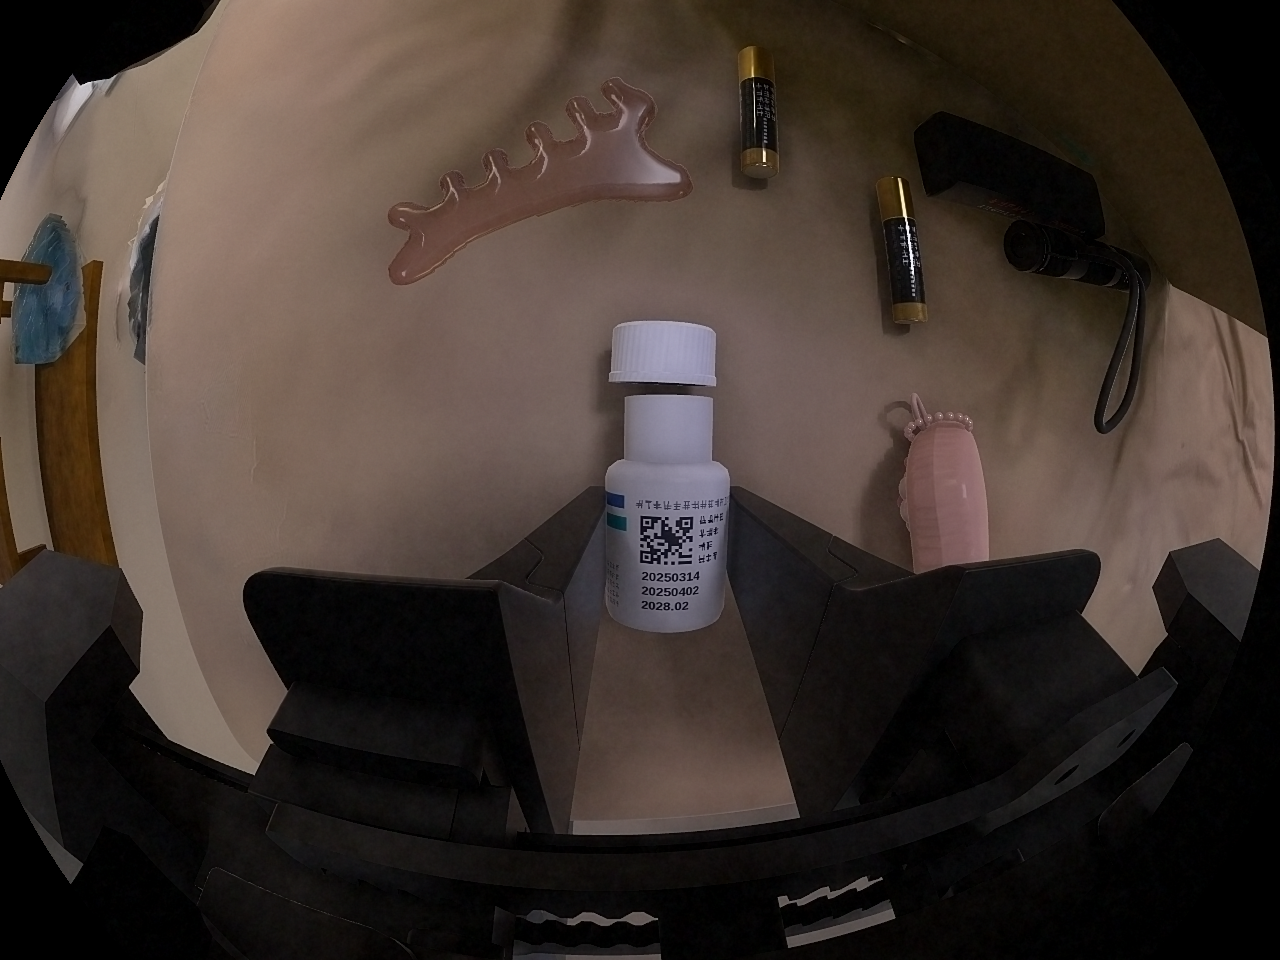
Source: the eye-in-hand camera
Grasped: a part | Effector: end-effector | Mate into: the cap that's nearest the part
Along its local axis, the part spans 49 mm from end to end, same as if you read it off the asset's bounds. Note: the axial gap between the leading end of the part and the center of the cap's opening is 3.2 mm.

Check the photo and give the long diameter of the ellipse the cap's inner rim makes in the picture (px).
91
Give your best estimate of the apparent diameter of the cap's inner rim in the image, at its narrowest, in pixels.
2
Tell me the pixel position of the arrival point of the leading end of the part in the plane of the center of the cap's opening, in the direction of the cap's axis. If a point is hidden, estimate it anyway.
[669, 383]
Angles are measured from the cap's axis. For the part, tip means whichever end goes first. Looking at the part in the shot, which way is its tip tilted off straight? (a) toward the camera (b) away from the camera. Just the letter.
b
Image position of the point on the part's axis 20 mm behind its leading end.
[667, 490]
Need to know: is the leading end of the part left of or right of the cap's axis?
Right
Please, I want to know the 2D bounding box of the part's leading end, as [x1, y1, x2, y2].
[624, 394, 712, 400]
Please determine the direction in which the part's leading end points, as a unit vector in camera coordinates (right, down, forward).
[0.01, -0.99, -0.10]
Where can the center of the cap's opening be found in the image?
[662, 383]
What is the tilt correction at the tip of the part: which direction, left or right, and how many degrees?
Right, 2°
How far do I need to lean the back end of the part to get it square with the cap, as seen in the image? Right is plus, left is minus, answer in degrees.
-2°
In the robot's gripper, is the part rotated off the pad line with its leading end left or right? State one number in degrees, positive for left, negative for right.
0
